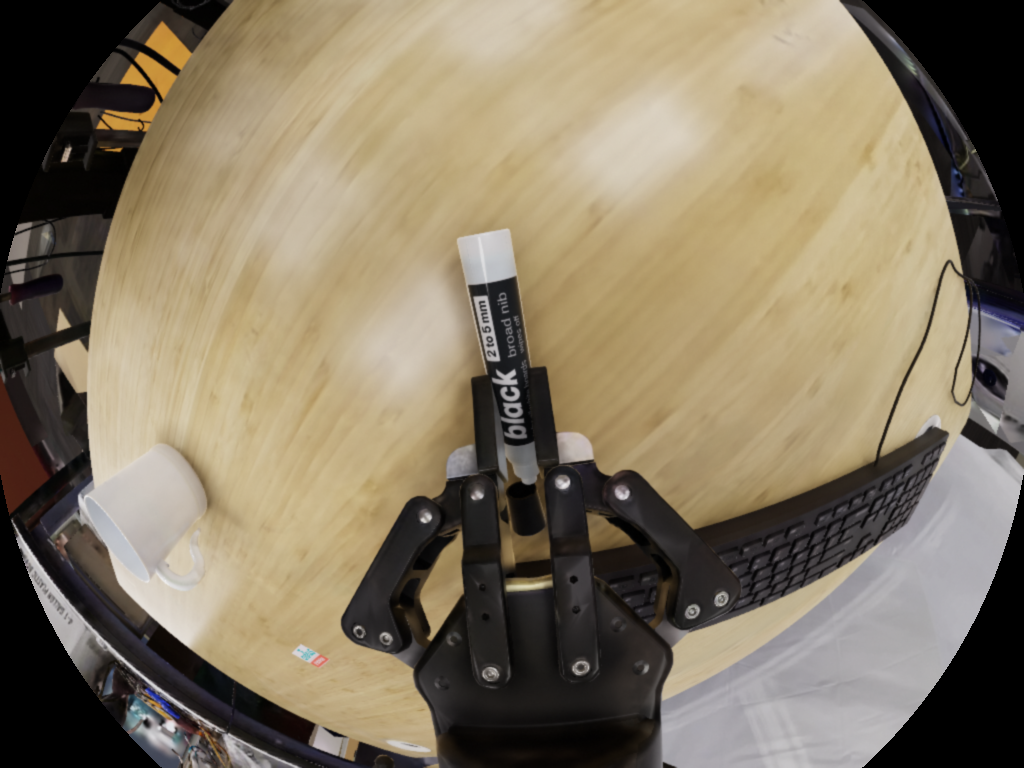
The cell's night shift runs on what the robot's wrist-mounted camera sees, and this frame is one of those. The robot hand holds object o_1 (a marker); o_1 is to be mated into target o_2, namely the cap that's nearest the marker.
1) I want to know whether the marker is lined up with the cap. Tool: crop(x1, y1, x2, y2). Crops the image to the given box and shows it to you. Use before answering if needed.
crop(490, 420, 600, 530)
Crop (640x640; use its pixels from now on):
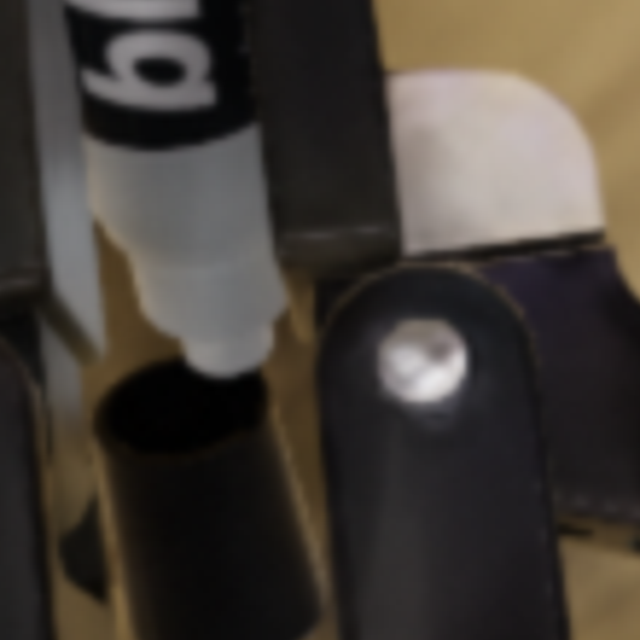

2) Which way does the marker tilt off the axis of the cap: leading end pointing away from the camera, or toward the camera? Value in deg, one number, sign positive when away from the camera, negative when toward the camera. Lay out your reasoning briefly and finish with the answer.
If it were straight, the marker would be seen about 53° from end-on
It's seen about 48° from end-on
Its back end leans 53 - 48 = 5° toward the camera, so its leading end points away from the camera
=> 5

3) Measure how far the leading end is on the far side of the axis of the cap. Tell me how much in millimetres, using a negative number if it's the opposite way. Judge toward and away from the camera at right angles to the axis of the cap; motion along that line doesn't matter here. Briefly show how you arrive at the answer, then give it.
Leading end at (243, 417), cap at (180, 406)
Gap along the axis ≈ 4.7 mm
Pushed straight in, it lands at (252, 462)
Its miss has a component of 69.6 px toward the camera
Scale that way ≈ 7.29 px/mm
Offset = 69.6 / 7.29 = 9.5 mm
=> -9.5
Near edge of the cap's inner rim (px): (190, 452)
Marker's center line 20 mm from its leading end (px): (206, 222)
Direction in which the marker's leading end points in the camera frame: [0.17, 0.89, 0.42]
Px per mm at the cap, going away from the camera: 7.0
